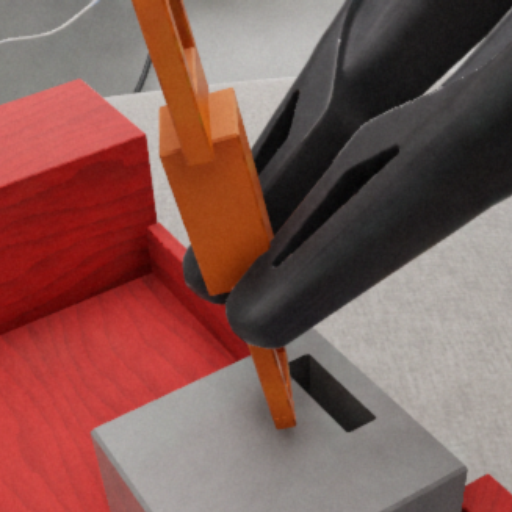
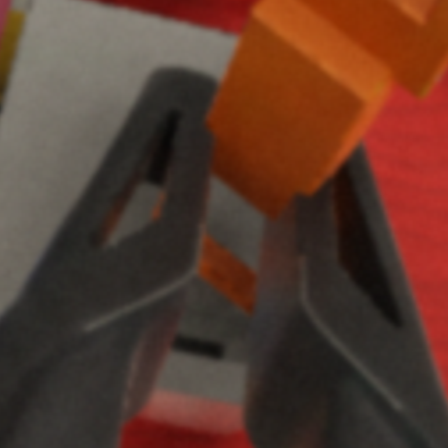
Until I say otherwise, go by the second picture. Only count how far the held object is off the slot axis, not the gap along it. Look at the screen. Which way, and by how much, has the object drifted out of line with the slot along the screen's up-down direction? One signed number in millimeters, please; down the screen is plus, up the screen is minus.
-6 mm

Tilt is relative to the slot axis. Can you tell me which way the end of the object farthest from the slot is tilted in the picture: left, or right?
Right

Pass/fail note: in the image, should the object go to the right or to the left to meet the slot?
To the left

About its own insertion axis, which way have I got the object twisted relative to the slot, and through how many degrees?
Clockwise, through 29 degrees.

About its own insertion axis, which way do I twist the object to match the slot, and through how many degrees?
Counterclockwise, through 29 degrees.

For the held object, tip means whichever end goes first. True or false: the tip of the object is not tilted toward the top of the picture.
True

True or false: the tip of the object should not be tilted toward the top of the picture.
False

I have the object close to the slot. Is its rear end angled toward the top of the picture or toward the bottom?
Top

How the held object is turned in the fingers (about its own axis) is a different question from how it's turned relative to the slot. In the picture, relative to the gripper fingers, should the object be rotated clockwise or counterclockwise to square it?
It should be rotated counterclockwise.
